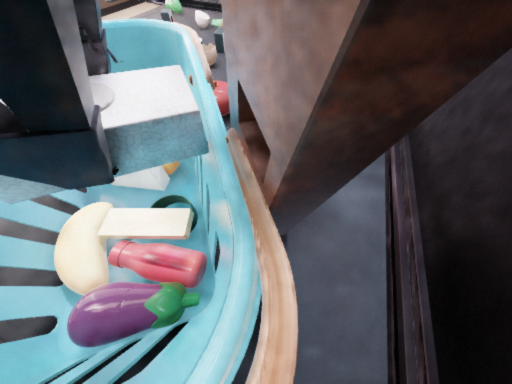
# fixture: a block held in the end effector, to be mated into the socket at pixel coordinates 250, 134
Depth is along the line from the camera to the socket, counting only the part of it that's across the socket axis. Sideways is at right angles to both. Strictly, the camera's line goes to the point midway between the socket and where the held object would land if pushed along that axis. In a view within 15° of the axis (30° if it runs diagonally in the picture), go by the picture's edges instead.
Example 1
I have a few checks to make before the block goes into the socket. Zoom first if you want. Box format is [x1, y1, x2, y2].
[80, 0, 370, 290]
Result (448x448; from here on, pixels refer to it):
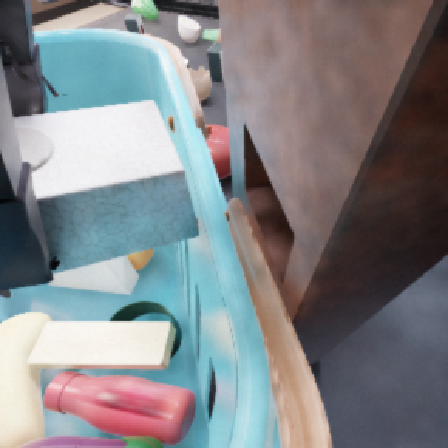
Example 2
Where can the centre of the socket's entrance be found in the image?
[264, 207]
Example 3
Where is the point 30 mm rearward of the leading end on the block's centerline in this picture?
[56, 192]
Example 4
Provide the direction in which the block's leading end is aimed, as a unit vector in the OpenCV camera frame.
[0.92, -0.31, 0.25]
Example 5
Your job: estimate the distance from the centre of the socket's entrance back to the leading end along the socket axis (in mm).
17.4 mm
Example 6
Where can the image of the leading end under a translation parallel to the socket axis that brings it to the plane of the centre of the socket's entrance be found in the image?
[239, 158]
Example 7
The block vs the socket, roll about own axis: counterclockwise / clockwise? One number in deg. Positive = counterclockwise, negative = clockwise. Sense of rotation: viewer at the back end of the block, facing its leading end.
7.5
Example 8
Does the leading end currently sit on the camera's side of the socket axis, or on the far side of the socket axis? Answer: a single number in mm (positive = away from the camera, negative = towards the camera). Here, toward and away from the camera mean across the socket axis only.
18.7
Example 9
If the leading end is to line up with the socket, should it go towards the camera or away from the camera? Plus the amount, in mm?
towards, 18.7 mm
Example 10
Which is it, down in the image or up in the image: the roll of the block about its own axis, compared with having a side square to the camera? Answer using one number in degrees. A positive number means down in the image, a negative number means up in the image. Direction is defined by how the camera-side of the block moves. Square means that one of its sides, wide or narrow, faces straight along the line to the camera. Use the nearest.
33.2
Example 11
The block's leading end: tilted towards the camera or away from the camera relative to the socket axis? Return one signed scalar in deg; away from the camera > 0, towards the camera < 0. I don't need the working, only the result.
4.4
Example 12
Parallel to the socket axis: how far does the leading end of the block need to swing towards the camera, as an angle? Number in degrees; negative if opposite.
4.4
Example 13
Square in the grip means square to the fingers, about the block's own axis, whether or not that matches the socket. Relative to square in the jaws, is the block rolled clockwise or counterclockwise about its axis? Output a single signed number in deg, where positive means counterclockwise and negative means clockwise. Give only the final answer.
-2.8
